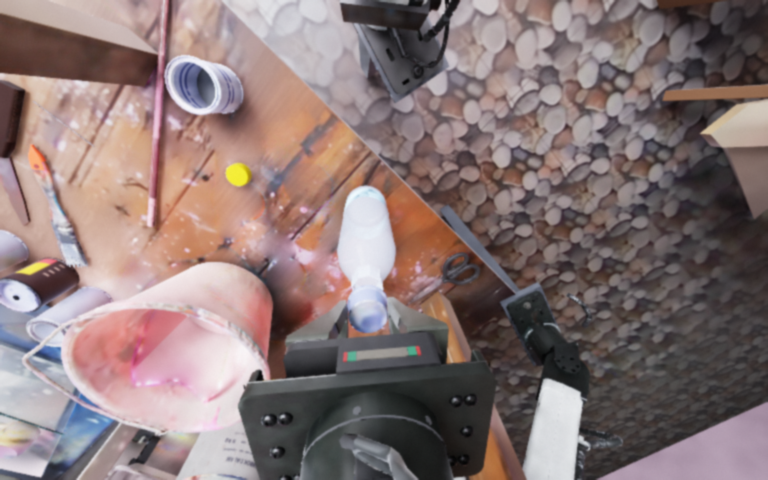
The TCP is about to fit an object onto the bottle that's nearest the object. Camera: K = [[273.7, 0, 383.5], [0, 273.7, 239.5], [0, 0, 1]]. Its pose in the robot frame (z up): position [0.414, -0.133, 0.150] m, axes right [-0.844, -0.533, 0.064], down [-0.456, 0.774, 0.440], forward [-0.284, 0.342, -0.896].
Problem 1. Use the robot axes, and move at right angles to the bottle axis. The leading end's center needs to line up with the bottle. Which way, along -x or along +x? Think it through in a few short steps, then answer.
Move right ≈ -0.2 mm, along [-0.85, -0.52, 0.00]
Move farther from the camera ≈ -5.7 mm, along [-0.52, 0.85, 0.00]
x: -0.2 × -0.85 + -5.7 × -0.52 = 3.1 mm
Answer: +x
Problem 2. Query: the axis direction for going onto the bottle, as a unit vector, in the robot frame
[0.00, 0.00, -1.00]
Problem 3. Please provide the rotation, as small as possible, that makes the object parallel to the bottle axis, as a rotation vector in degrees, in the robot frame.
[-6, -2, 0]
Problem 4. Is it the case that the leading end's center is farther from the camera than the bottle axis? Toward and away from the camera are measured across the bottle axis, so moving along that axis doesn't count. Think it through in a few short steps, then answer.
Leading end at [367, 302], bottle at [367, 288]
Gap along the axis ≈ 12.4 mm
Pushed straight on, it lands at [367, 293]
Its miss has a component of 5.4 px farther from the camera
Scale that way ≈ 0.95 px/mm
Offset = 5.4 / 0.95 = 5.7 mm
Answer: Yes
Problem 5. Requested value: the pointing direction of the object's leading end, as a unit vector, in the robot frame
[-0.04, 0.10, -0.99]
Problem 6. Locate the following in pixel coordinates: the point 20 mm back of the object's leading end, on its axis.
[368, 317]
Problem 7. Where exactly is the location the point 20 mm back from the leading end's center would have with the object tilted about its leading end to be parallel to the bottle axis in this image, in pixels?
[368, 319]
